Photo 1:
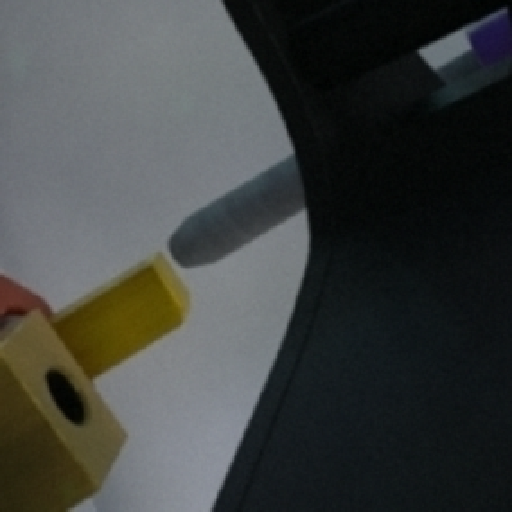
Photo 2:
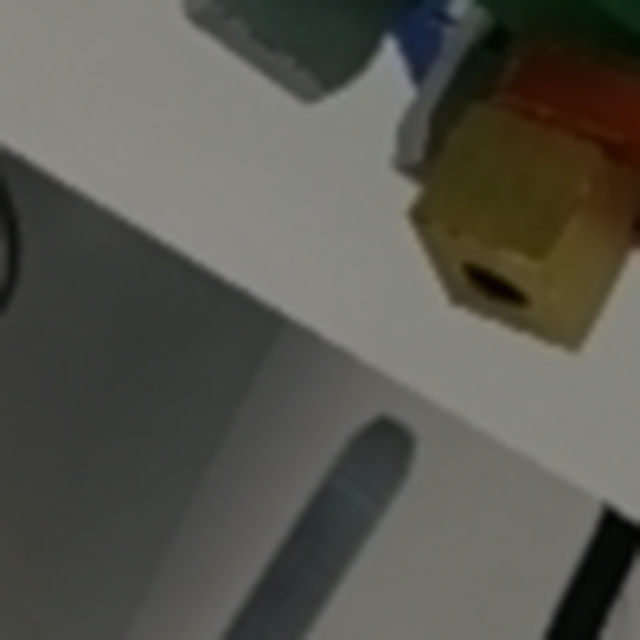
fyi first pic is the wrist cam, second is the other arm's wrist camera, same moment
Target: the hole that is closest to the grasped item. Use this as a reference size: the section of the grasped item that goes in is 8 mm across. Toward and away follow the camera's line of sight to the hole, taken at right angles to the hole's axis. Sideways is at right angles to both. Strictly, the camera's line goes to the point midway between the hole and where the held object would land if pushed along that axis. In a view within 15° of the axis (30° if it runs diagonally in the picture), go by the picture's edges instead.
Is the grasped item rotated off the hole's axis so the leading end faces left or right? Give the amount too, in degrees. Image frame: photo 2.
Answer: Right, 6.6 degrees
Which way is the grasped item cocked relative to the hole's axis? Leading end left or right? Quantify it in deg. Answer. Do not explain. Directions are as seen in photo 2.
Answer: Right, 6.6 degrees
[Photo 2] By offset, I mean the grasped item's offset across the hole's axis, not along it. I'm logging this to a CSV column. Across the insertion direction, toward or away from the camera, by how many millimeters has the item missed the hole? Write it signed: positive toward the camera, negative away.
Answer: 8.8
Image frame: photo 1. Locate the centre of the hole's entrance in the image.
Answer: (67, 395)
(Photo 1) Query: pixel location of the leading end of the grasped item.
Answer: (177, 254)
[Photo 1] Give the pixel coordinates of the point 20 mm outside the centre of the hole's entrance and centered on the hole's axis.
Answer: (199, 313)
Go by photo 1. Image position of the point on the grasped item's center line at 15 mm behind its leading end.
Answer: (269, 199)
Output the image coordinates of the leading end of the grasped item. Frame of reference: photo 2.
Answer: (399, 425)
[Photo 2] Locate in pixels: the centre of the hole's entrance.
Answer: (493, 286)
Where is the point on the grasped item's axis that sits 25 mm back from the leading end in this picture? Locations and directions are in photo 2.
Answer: (274, 618)
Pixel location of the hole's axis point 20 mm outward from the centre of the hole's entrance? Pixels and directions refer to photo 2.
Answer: (415, 438)
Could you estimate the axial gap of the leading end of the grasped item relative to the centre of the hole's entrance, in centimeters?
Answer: 2.16 cm
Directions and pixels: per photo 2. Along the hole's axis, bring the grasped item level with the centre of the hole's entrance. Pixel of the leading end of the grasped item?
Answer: (488, 256)
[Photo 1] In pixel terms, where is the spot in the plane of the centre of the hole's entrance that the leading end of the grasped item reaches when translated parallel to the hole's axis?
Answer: (33, 341)
